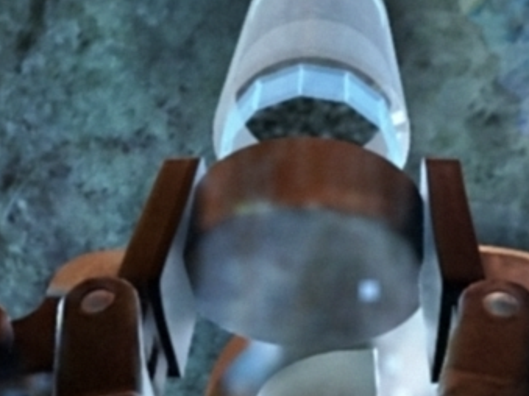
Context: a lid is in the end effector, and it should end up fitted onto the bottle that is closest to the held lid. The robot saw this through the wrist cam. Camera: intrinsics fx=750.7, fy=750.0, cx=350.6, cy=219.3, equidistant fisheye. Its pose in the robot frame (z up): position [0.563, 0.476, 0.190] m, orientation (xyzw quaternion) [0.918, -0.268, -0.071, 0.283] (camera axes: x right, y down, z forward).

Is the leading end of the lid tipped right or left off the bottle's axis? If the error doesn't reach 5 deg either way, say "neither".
neither
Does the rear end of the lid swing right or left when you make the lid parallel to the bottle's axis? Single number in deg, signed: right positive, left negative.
0
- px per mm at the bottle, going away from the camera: 4.3
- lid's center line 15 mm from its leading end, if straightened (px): (305, 268)
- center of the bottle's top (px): (309, 173)
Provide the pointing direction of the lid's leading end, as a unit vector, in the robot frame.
[0.18, 0.24, -0.96]
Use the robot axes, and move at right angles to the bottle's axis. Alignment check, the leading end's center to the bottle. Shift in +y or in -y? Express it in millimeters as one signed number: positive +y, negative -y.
0
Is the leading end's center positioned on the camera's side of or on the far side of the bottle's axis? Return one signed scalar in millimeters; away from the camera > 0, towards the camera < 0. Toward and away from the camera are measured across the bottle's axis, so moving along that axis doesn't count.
0
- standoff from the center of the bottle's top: 15 mm
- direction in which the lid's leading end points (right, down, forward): [0.00, -0.78, 0.63]
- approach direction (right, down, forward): [-0.02, -0.56, 0.83]
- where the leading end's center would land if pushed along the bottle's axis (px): (309, 175)
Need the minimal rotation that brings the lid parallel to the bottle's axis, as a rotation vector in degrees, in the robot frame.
[-14, 10, 0]
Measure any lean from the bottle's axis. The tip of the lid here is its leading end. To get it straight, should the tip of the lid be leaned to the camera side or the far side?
Lean it 17° to the far side.
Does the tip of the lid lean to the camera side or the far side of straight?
It leans to the camera side, by 17°.
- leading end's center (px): (307, 218)
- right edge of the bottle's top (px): (401, 178)
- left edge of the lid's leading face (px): (191, 212)
